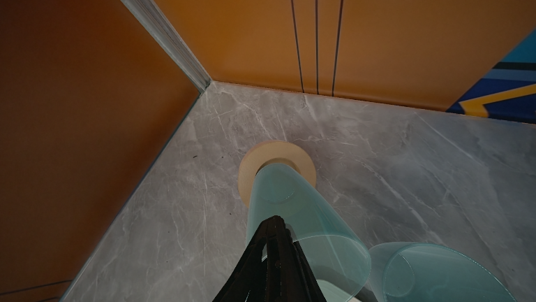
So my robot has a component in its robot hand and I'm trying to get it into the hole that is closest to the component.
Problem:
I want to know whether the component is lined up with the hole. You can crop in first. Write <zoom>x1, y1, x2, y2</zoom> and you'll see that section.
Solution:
<zoom>190, 120, 330, 260</zoom>
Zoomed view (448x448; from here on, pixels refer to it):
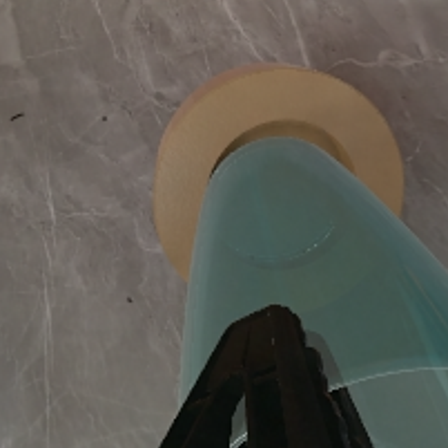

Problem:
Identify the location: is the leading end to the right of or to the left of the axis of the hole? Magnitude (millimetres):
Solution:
Left, 6 mm

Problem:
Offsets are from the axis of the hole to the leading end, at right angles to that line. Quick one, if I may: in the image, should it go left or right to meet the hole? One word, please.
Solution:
right

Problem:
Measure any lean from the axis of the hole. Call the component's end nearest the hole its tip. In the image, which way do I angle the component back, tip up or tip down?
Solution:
Tip down

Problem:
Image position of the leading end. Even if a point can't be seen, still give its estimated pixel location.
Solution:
(274, 199)

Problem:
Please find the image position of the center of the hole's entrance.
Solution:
(283, 196)

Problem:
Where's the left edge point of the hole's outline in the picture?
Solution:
(206, 200)

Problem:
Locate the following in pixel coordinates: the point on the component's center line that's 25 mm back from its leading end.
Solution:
(287, 237)

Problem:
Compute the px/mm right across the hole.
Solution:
2.3

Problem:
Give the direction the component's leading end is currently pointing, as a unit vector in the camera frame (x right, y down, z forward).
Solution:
[-0.14, -0.35, 0.93]

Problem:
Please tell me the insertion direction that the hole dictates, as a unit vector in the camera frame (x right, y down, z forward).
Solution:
[-0.15, -0.14, 0.98]

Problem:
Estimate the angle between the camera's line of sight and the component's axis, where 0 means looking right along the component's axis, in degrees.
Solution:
33 degrees

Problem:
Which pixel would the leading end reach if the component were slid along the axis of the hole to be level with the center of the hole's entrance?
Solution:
(270, 193)

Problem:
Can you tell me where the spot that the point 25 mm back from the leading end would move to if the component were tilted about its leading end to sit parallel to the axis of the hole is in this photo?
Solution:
(288, 223)
